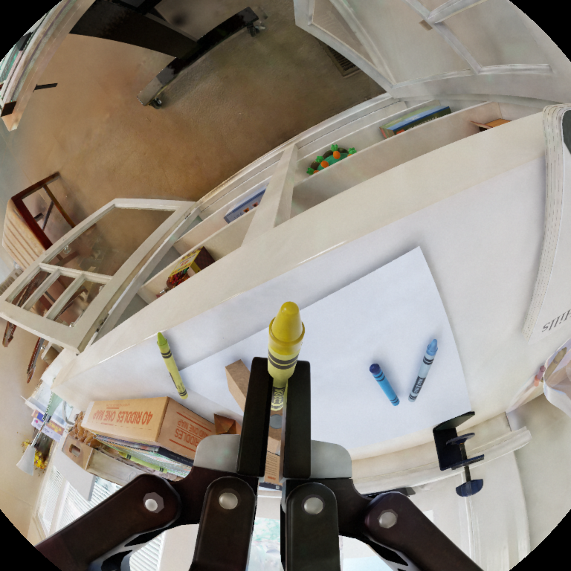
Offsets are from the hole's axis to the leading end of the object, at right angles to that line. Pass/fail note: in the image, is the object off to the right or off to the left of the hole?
Off to the left
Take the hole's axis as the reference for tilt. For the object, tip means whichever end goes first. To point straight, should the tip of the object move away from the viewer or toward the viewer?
toward
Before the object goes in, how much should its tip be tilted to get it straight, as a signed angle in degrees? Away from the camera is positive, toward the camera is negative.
-13°
